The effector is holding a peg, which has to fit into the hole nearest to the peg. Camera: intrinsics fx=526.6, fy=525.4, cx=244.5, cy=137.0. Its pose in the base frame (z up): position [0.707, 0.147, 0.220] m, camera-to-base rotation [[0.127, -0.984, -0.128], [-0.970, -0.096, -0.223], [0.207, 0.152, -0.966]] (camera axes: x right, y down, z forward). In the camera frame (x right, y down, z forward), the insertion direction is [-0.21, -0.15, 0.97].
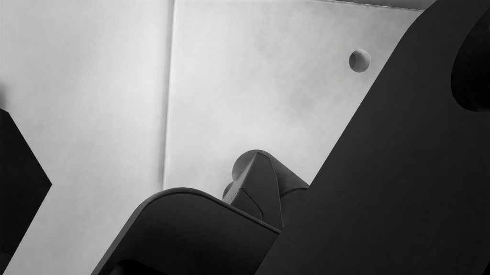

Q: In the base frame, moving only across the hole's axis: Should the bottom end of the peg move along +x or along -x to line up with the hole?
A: -x
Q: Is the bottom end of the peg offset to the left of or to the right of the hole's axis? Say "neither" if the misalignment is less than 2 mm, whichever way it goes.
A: left
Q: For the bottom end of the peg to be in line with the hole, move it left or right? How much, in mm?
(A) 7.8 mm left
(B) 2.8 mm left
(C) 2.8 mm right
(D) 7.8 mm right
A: C
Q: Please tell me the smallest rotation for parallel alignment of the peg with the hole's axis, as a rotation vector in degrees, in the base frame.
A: [0, 1, 0]
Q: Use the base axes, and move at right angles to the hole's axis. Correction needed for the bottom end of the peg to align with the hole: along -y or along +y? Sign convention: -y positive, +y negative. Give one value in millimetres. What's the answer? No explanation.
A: 5.1
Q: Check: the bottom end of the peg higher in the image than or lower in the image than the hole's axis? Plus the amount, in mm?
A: 18.0 mm higher
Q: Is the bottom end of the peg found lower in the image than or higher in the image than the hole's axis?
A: higher
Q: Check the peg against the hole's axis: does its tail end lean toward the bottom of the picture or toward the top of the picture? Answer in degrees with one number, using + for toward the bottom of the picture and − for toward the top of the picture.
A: 1
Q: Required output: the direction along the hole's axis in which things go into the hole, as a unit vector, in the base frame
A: [0.00, 0.00, -1.00]
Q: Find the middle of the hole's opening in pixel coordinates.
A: (243, 198)
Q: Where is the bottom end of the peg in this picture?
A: (255, 172)
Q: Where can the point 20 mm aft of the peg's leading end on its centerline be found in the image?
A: (270, 188)
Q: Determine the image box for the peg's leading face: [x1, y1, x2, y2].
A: [231, 149, 278, 195]
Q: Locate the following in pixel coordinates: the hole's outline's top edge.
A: (243, 177)
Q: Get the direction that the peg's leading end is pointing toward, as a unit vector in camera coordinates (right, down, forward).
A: [-0.21, -0.17, 0.96]
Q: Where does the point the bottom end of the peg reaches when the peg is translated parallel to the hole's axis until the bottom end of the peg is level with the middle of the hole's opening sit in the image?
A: (236, 154)
